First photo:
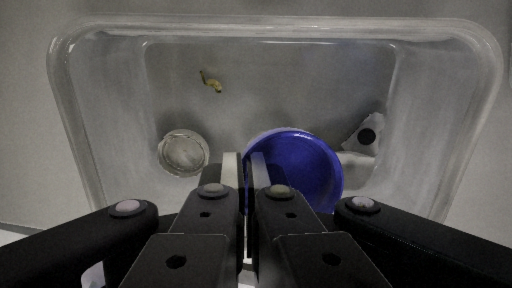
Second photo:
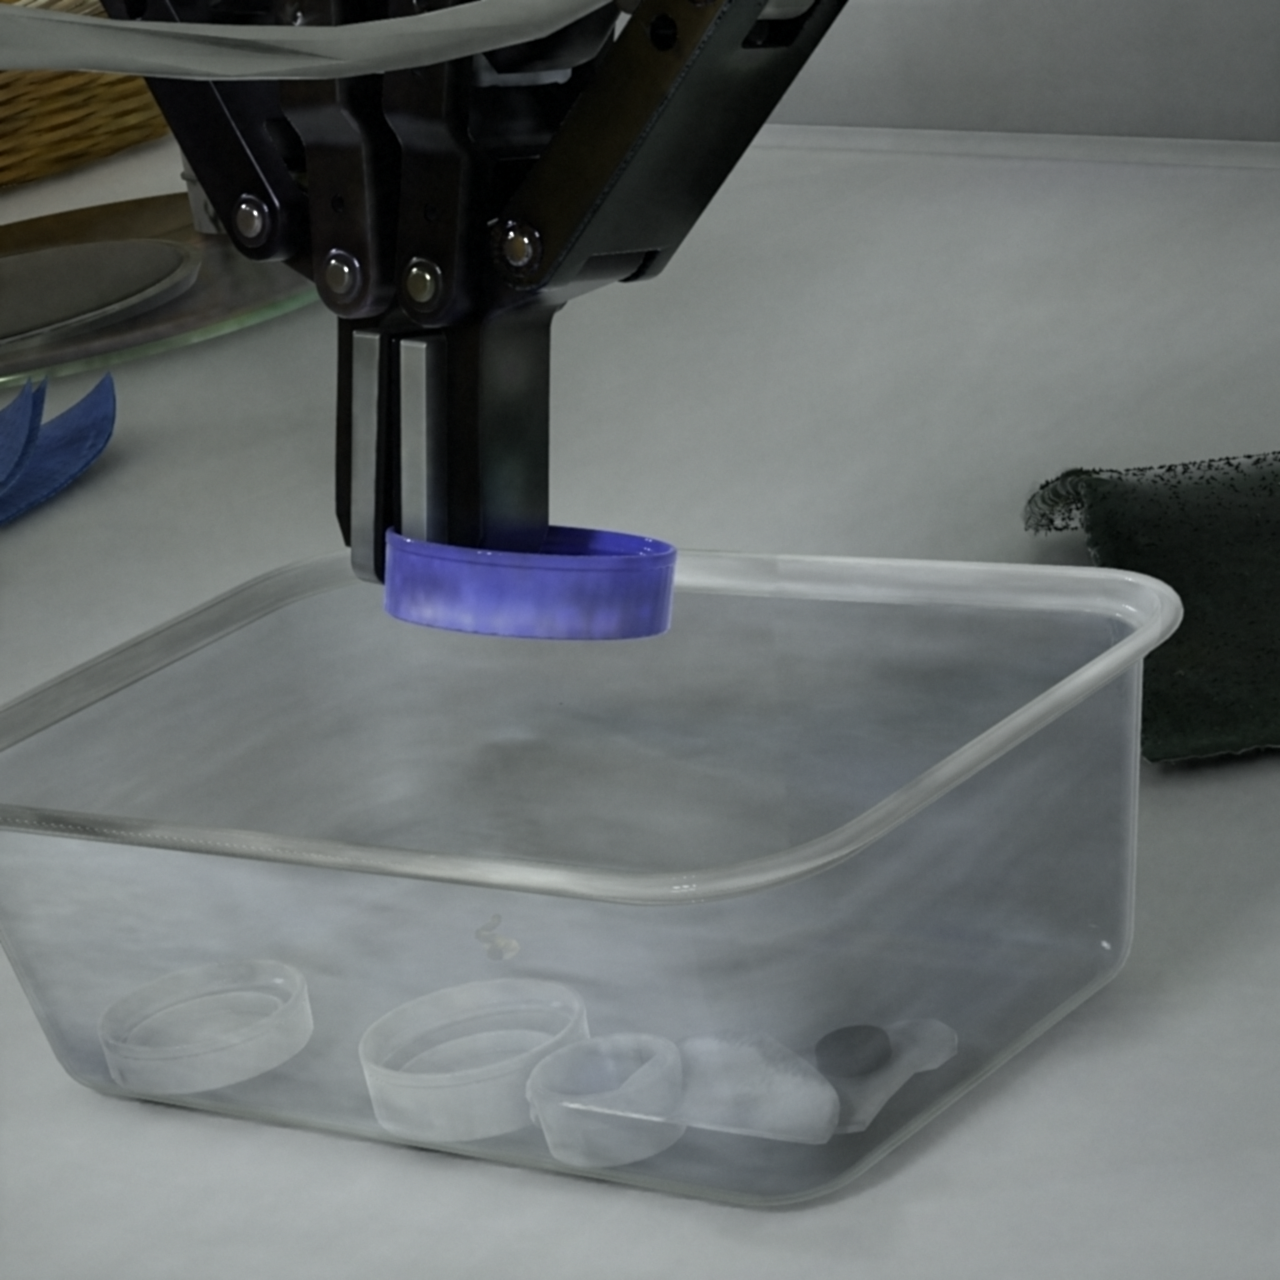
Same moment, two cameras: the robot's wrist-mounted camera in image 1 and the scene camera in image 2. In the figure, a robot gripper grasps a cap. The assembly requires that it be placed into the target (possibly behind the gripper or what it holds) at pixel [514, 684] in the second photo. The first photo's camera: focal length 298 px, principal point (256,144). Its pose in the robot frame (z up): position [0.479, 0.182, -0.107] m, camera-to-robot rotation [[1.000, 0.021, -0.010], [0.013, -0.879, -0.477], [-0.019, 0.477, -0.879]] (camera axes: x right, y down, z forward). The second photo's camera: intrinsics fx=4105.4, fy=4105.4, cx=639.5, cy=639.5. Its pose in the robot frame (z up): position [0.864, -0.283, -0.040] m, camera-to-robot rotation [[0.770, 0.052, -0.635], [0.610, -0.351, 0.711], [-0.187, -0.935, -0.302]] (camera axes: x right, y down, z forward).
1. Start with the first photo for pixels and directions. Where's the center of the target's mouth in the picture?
(269,159)
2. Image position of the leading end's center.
(285,175)
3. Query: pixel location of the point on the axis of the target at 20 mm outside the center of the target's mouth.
(270,187)
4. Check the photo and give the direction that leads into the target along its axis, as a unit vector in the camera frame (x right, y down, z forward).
[0.02, -0.48, 0.88]
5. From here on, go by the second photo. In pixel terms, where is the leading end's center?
(527,620)
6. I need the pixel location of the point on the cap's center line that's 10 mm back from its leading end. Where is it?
(531,548)
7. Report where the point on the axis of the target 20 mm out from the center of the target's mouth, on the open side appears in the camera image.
(486,550)
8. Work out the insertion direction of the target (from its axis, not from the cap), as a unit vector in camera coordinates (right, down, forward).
[0.19, 0.93, 0.30]
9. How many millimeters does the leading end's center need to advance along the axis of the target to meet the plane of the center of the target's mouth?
10 mm
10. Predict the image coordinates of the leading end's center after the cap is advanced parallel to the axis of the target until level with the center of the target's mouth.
(541,690)
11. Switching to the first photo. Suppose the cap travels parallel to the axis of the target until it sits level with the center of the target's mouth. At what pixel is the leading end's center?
(283,162)
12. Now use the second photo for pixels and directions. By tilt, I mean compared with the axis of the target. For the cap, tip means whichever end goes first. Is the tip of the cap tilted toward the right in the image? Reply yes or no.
no
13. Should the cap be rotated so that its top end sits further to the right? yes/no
no
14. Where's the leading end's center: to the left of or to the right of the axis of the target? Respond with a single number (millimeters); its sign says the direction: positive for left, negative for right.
-4
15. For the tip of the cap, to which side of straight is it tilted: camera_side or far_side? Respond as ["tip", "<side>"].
["tip", "camera_side"]
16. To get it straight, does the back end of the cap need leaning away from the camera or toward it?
Toward the camera
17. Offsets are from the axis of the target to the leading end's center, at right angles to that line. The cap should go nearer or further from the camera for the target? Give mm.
Further, 5 mm.
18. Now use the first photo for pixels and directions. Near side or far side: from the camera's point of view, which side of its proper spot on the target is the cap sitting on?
Far side
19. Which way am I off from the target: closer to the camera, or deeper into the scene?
Deeper into the scene.
